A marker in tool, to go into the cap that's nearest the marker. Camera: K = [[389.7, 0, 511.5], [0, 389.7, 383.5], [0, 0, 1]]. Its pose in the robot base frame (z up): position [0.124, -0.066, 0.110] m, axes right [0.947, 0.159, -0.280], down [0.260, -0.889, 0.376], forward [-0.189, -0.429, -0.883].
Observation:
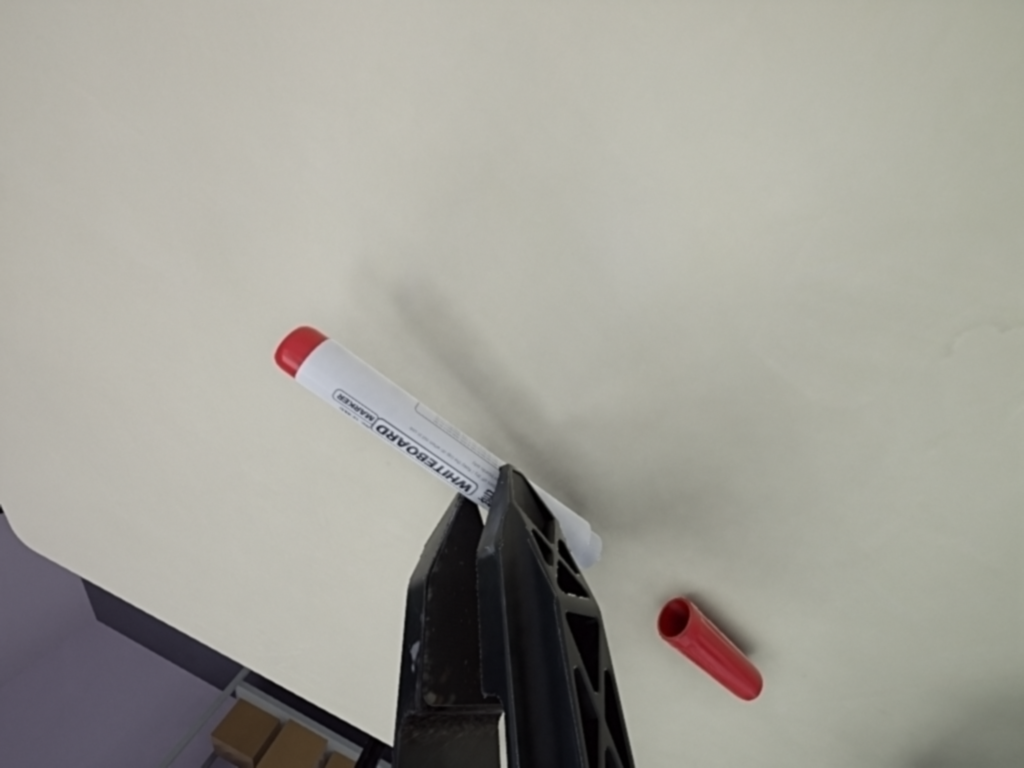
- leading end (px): [599, 558]
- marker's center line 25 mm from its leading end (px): [541, 517]
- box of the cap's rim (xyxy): [659, 600, 689, 637]
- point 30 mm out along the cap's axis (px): [609, 561]
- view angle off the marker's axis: 54.9 degrees
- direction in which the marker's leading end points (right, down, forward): [0.77, 0.60, 0.20]
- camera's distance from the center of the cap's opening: 16.3 cm
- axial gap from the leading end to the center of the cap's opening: 0.0348 m
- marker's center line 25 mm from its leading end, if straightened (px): [542, 508]
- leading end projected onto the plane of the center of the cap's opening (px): [676, 626]
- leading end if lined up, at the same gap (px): [598, 551]

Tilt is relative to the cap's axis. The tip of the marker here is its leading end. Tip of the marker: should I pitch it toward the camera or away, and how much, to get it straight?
Toward, 8.2°

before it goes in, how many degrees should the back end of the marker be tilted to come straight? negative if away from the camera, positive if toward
-8.2°

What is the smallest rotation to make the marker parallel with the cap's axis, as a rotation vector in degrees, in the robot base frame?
[-5, -8, 1]

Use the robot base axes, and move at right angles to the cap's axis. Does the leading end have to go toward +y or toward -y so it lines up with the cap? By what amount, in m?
0.0006 m -y

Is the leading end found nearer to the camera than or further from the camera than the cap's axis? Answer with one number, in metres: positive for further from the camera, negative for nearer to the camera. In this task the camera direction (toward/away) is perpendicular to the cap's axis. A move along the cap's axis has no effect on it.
-0.0030

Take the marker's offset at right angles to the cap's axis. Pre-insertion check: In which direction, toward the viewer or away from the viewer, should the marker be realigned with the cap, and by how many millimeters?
Away from the viewer, 3.0 mm

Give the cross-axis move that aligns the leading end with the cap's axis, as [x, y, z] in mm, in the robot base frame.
[-0.3, -0.6, -3.3]

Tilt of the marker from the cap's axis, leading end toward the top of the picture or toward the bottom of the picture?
up

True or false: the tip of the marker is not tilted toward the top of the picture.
False

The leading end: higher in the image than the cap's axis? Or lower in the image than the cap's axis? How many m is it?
0.0015 m lower
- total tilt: 9.8 degrees
